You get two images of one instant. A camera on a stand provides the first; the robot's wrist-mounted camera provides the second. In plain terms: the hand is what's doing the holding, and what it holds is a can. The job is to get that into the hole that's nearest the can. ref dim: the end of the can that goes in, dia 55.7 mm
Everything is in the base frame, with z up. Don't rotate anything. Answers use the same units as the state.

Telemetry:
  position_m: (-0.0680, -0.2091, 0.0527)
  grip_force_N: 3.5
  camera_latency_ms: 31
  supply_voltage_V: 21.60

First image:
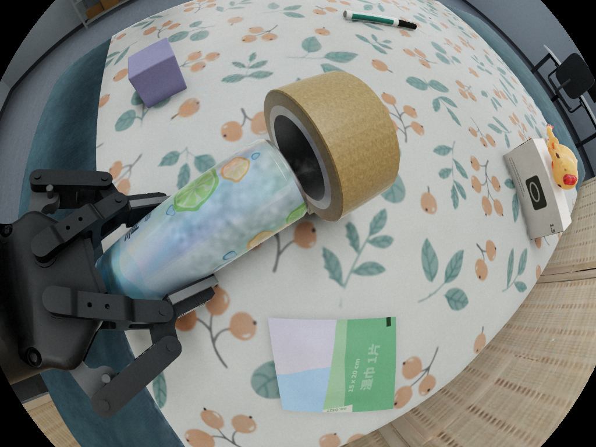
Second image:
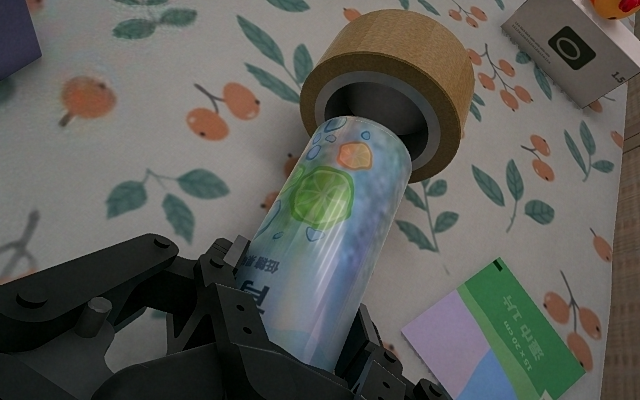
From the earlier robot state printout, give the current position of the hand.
(-0.0680, -0.2091, 0.0527)
